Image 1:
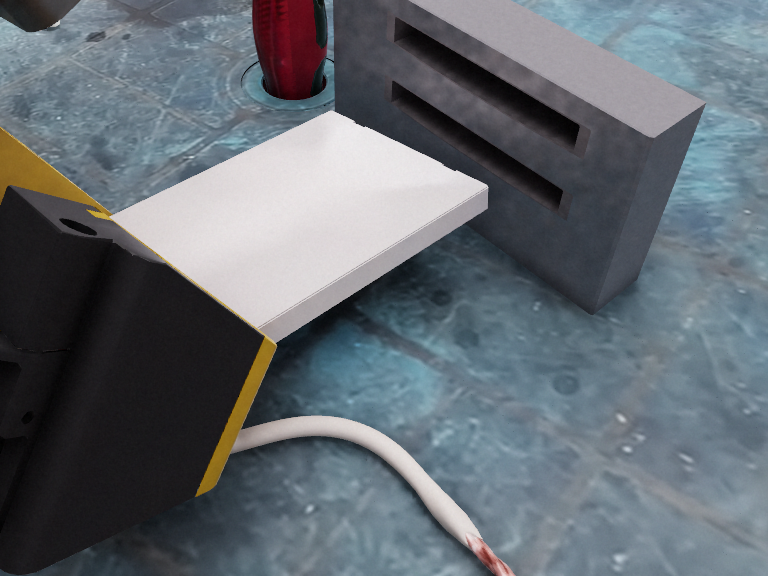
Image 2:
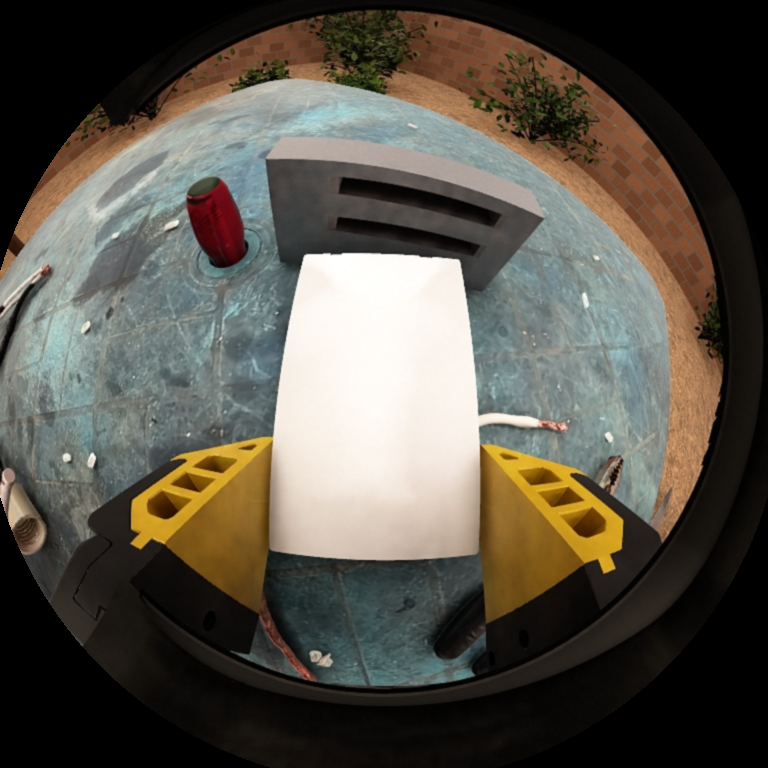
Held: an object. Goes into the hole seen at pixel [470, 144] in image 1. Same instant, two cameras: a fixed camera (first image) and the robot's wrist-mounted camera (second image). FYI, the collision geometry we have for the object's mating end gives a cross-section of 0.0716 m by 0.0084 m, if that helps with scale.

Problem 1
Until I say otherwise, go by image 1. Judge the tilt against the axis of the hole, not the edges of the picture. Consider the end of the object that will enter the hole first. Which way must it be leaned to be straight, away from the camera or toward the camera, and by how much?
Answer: Toward the camera, 1.9°
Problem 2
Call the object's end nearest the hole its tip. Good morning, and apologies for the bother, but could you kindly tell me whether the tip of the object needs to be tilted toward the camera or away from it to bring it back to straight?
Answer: Toward
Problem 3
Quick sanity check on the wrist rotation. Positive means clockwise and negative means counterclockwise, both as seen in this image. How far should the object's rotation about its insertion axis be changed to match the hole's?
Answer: 9.7°
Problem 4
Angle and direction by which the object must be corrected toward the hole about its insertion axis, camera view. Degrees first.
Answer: 9.7° clockwise
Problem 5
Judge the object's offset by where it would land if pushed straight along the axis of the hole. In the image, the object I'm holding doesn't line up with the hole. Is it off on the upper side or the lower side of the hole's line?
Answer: upper
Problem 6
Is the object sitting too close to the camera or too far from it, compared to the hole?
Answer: Too far
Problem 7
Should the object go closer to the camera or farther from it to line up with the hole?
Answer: Closer
